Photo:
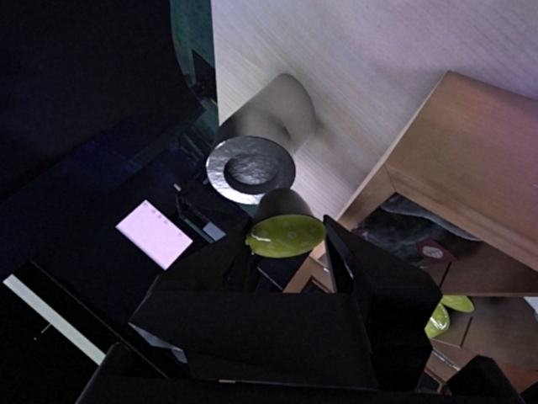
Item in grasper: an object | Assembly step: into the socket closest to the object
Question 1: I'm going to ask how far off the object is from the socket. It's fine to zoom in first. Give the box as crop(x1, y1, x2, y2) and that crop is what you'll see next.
crop(190, 110, 360, 280)
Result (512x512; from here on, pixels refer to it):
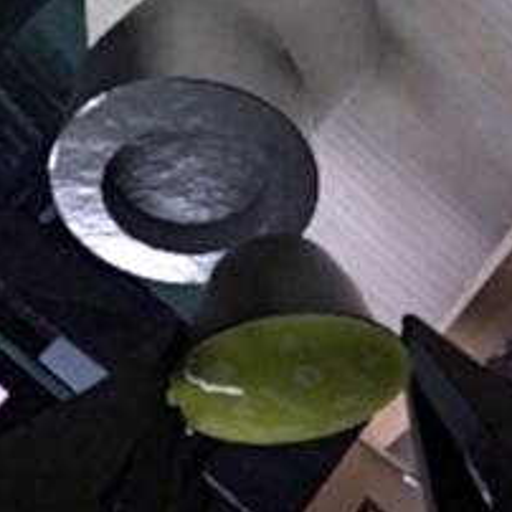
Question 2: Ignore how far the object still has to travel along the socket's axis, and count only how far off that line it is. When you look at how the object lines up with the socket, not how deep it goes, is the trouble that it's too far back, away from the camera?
Yes
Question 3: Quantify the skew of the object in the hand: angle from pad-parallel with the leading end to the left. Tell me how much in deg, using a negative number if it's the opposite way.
6
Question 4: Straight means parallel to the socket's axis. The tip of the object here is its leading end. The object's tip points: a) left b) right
a
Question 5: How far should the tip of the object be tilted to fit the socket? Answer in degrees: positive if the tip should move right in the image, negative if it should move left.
+4°
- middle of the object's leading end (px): (271, 269)
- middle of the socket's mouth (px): (186, 198)
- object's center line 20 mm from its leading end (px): (280, 332)
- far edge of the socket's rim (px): (190, 256)
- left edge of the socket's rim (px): (100, 198)
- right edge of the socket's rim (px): (272, 198)
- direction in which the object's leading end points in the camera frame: [-0.08, -0.76, 0.65]
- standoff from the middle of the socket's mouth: 17.8 mm
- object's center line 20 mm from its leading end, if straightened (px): (275, 333)
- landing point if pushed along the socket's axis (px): (268, 221)
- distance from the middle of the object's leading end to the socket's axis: 23.7 mm
